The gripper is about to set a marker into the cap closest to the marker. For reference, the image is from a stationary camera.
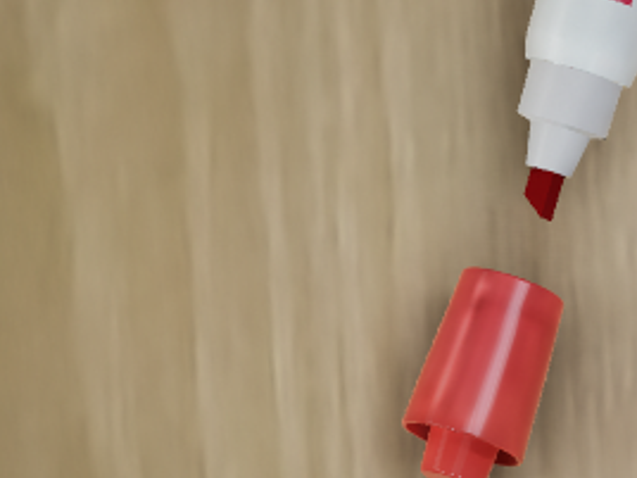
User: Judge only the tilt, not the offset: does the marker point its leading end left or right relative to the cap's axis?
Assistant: right

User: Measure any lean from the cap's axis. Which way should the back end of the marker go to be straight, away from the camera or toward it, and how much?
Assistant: Away from the camera, 10 degrees.

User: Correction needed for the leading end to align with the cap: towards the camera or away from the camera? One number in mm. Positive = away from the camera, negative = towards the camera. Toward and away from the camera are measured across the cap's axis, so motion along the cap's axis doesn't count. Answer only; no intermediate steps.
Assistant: 8.0

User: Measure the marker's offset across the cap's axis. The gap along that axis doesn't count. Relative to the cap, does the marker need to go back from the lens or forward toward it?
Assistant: Back from the lens, 8.0 mm.
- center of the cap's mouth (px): (514, 286)
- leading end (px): (539, 217)
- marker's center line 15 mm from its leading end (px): (570, 112)
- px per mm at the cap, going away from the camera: 1.3
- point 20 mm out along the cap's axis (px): (558, 153)
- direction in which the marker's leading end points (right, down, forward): [-0.28, 0.96, 0.04]
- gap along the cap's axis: 8.8 mm
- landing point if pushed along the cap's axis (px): (519, 277)
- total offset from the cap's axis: 8.0 mm
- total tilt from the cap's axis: 10 degrees
